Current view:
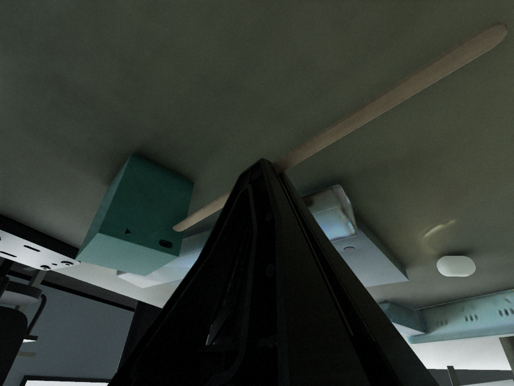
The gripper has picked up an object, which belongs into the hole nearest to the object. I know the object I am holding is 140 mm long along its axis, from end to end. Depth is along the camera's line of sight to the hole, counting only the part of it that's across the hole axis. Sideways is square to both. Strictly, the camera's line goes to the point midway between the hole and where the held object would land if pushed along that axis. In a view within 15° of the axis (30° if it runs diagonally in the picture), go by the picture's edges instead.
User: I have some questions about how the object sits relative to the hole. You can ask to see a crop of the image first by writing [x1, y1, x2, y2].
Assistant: [120, 180, 220, 280]
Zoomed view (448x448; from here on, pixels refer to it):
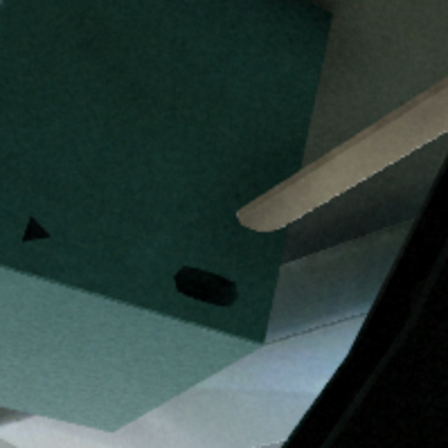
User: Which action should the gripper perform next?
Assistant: Swing the object's back end 2 deg toward the top of the picture and 3 deg further from the camera, pivoting on its leading end. Move the object 3 mm toward the bottom of the picture and 4 mm nearer to the camera. Then guide it straight in.
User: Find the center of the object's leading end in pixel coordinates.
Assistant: (250, 224)
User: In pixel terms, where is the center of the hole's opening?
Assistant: (206, 286)
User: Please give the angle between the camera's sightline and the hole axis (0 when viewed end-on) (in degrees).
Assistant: 30
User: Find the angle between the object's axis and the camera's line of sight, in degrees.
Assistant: 30
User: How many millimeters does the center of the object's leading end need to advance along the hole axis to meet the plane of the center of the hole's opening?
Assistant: 9 mm
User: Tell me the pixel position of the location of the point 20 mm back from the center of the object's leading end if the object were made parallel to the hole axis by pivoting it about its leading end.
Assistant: (335, 163)
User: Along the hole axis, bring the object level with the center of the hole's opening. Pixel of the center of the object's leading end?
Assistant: (216, 249)
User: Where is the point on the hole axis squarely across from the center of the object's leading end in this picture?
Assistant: (240, 263)
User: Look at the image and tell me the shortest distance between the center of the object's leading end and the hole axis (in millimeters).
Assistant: 5
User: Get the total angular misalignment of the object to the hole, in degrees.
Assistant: 4
